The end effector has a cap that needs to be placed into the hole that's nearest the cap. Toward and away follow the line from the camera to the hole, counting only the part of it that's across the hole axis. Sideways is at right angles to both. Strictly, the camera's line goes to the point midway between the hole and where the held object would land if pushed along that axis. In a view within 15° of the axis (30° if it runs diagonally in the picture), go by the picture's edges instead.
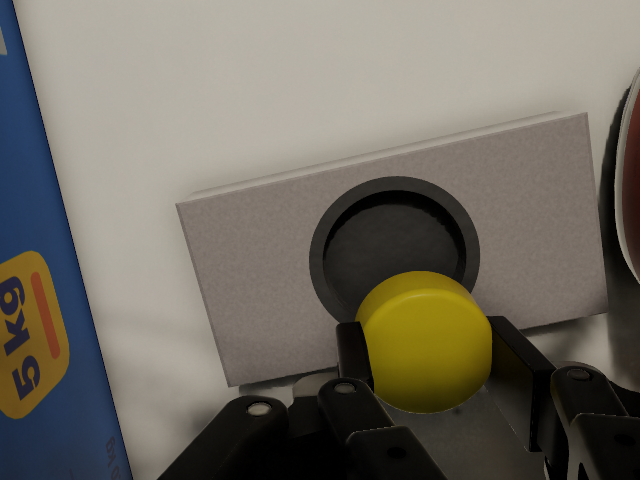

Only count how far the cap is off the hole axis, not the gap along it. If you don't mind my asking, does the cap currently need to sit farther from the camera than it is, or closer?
closer
